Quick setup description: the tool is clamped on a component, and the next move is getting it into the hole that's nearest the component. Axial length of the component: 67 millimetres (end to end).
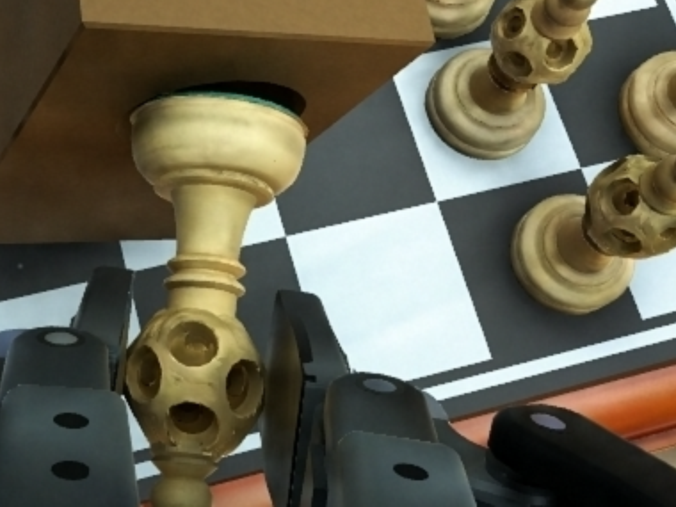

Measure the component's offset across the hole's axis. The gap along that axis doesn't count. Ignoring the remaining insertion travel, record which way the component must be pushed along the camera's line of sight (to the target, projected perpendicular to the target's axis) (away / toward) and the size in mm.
Away, 9 mm
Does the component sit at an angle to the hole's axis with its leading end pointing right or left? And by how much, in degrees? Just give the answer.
Right, 12.5°
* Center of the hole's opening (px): [211, 119]
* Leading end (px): [219, 121]
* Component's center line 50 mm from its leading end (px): [192, 438]
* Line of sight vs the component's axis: 69.7°
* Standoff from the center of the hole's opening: 4 mm
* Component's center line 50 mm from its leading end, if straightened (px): [266, 436]
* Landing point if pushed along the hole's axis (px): [216, 100]
